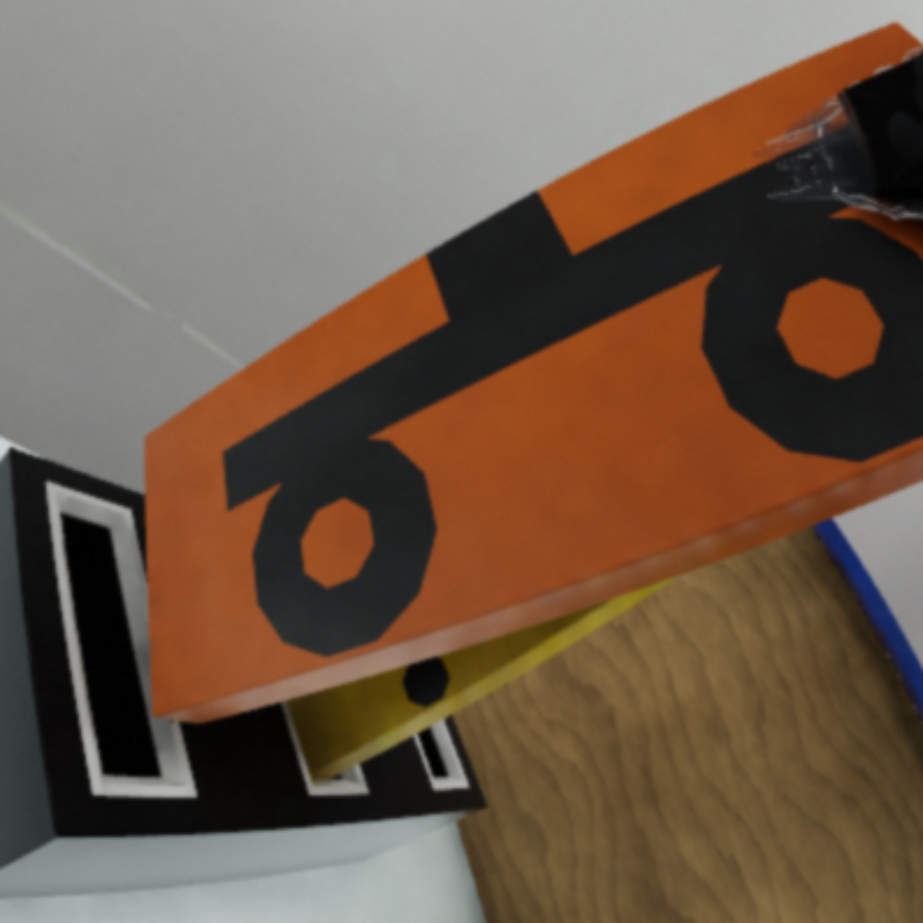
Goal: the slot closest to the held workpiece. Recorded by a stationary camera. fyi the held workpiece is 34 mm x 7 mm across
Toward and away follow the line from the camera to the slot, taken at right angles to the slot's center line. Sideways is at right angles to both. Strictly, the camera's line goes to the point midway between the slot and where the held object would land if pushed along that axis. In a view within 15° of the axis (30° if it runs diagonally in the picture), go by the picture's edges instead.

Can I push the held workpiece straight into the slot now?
Not yet. Tilt the held workpiece's back end 10.5 degrees toward the top of the picture and 9.0 degrees away from the viewer, pivoting on its leading end. Shift the held workpiece 0.7 mm toward the bottom of the picture and 2.5 mm toward the viewer. Then push it straight in.
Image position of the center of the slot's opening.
[113, 628]
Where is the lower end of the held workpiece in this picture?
[168, 572]
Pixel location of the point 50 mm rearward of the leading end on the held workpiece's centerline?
[600, 363]
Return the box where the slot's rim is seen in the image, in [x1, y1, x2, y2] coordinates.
[58, 494, 181, 781]
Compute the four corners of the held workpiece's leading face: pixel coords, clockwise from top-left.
[141, 435], [185, 454], [201, 724], [150, 718]
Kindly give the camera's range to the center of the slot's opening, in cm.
8.3 cm
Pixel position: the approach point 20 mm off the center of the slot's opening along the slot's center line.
[225, 531]
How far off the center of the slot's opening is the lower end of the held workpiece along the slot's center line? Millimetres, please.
9.6 mm
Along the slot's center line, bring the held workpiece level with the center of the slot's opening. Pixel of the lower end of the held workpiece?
[120, 614]
